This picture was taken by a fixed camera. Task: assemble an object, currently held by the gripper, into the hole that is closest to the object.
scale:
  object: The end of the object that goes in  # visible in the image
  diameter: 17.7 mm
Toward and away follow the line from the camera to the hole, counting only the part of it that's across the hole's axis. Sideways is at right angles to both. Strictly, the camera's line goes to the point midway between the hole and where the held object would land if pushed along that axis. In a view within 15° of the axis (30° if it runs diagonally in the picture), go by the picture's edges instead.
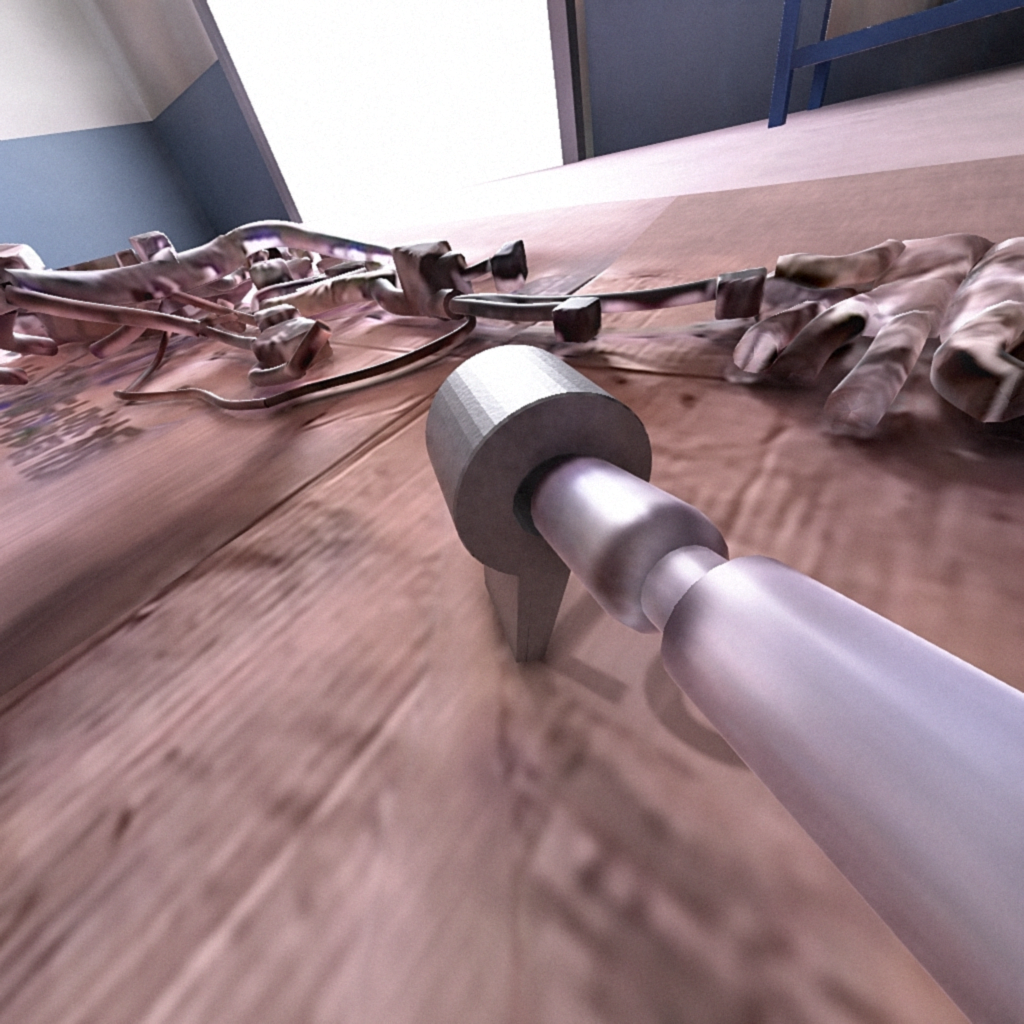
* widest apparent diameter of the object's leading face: 96 px
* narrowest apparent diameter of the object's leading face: 82 px
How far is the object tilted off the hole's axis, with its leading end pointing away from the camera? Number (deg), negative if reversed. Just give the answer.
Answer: 14
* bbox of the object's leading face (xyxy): [529, 452, 618, 543]
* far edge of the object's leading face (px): x=599, y=530
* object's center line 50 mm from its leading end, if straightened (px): x=801, y=780
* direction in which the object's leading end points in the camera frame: [-0.26, -0.35, 0.90]
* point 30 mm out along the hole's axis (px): x=647, y=613
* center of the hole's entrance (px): x=559, y=497
